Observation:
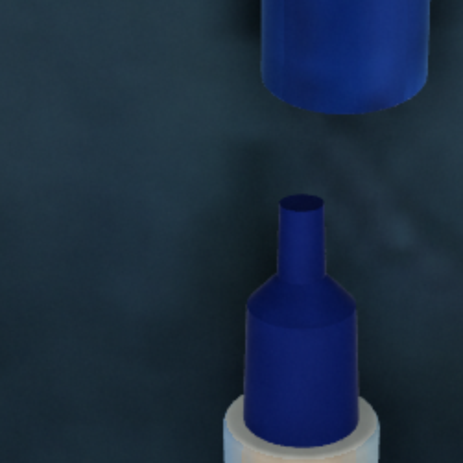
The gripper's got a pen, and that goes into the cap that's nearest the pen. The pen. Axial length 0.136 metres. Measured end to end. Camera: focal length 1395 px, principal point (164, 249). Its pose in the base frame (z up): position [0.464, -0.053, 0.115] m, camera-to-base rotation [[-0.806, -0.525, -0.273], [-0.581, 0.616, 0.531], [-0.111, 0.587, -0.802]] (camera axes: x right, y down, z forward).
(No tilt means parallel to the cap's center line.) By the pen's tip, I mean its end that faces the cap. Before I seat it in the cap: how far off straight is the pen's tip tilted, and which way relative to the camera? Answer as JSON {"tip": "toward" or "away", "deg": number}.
{"tip": "away", "deg": 11}

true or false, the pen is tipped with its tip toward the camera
false

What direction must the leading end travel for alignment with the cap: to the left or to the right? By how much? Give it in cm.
right, 0.35 cm

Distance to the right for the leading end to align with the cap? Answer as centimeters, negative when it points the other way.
0.35

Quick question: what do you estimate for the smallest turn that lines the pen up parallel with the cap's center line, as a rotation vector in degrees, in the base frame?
[-9, -7, 0]

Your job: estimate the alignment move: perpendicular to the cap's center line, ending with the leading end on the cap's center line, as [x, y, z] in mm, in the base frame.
[-2.7, -2.2, -4.0]

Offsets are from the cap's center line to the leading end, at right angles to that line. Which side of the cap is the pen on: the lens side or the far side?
the lens side

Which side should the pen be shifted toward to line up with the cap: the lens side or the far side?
the far side

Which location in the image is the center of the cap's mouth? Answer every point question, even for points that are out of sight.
(343, 73)

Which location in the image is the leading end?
(301, 202)

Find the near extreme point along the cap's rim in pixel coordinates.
(344, 112)

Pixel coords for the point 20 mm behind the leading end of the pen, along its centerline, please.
(300, 398)

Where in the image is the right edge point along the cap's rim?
(421, 73)

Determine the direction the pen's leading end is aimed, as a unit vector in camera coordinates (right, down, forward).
[-0.04, -0.91, -0.41]

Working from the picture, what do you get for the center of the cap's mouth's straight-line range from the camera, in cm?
12.2 cm

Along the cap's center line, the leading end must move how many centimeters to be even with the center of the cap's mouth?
1.08 cm

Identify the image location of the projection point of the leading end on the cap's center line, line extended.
(341, 178)

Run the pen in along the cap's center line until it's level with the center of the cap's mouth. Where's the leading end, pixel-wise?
(301, 96)

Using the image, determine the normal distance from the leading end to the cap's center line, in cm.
0.53 cm

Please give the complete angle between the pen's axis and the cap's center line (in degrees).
11°
